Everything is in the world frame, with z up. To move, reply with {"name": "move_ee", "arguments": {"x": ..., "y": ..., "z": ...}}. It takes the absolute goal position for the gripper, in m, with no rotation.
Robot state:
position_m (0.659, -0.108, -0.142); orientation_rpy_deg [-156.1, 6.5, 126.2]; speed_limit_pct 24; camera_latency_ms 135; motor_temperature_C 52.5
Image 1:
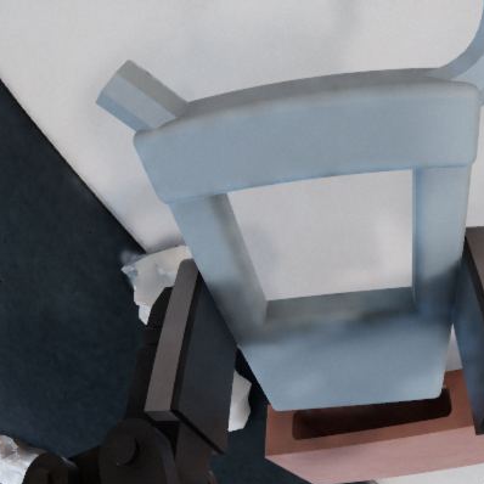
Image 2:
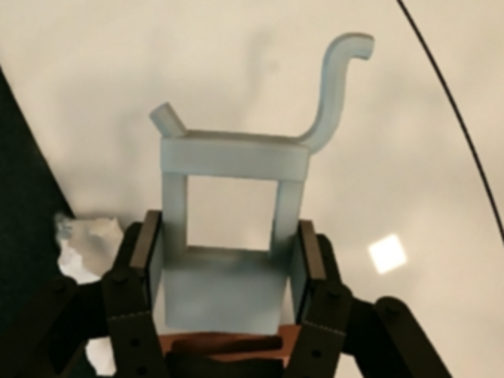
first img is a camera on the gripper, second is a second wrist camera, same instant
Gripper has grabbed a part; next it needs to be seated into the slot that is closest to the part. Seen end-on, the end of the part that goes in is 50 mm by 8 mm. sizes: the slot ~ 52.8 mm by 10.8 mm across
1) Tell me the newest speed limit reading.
24%

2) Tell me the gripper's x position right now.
0.659 m
